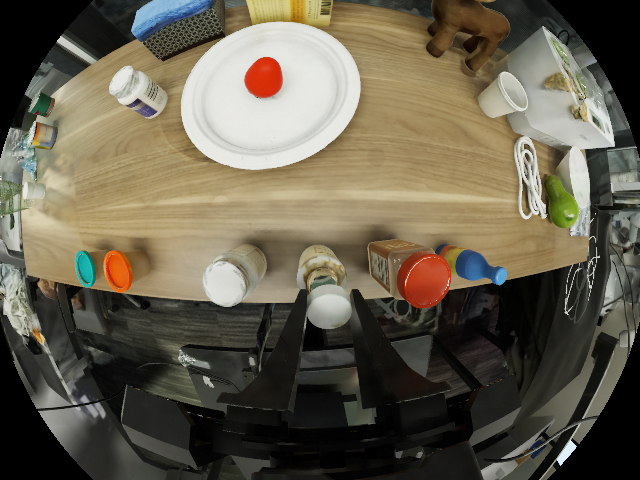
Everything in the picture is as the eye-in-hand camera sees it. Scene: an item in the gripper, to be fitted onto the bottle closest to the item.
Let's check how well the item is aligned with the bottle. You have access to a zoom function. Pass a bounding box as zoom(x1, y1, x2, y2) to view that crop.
zoom(270, 240, 370, 340)
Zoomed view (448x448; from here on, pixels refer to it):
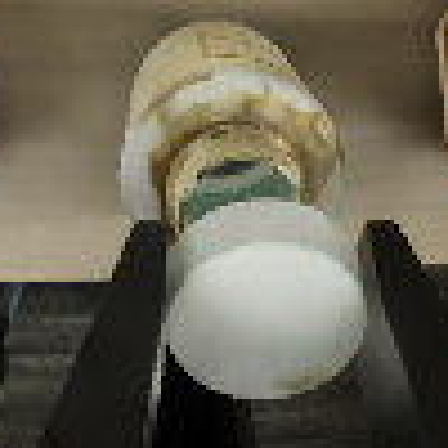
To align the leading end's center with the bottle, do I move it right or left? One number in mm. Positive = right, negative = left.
0
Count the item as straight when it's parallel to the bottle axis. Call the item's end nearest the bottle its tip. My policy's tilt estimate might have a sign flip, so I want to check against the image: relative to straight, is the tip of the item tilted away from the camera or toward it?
The tip is tilted toward the camera.
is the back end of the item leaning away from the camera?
yes
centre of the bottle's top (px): [243, 217]
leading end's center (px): [261, 280]
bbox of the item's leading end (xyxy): [162, 196, 358, 355]
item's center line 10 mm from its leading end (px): [266, 324]
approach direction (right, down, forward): [-0.06, -0.11, 0.99]
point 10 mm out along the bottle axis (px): [248, 237]
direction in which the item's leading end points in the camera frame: [-0.04, -0.35, 0.94]
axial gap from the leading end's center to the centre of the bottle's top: 28 mm
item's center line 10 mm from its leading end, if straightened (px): [268, 308]
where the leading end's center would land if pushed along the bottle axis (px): [245, 217]
